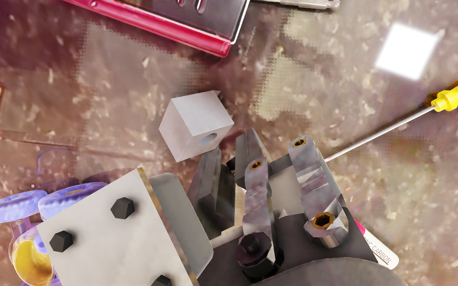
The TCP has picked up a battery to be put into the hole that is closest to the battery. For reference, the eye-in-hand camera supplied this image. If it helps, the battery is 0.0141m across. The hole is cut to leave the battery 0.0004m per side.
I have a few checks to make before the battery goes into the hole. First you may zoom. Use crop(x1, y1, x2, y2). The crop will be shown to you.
crop(180, 90, 280, 190)
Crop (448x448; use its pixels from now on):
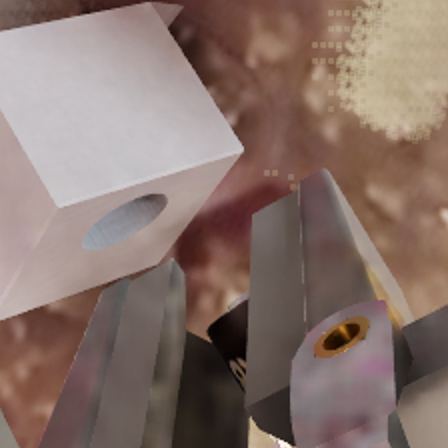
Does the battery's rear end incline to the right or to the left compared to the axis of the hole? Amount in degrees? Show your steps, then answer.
Leading end at [241, 296]
10 mm back along its center line: [278, 355]
If it were straight, that would be at [277, 355]
The difference has a component of 1.4 px to the right
At about 7.04 px/mm, that's 1.4 / 7.04 = 0.2 mm
Its rear end leans asin(0.2 / 10) = 1° that way, so its leading end points to the left
Answer: 1° right
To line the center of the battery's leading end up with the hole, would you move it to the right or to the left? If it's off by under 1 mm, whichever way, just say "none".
left
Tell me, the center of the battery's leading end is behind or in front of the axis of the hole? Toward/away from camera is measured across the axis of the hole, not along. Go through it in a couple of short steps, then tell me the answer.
Leading end at [241, 296], hole at [125, 222]
Gap along the axis ≈ 20.6 mm
Pushed straight in, it lands at [170, 181]
Its miss has a component of 11.4 px toward the viewer
Scale that way ≈ 2.19 px/mm
Offset = 11.4 / 2.19 = 5.2 mm
Answer: in front
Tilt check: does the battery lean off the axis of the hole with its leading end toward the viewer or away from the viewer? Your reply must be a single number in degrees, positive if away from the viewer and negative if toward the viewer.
-7
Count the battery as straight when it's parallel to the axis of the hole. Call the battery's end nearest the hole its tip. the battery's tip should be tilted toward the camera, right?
no
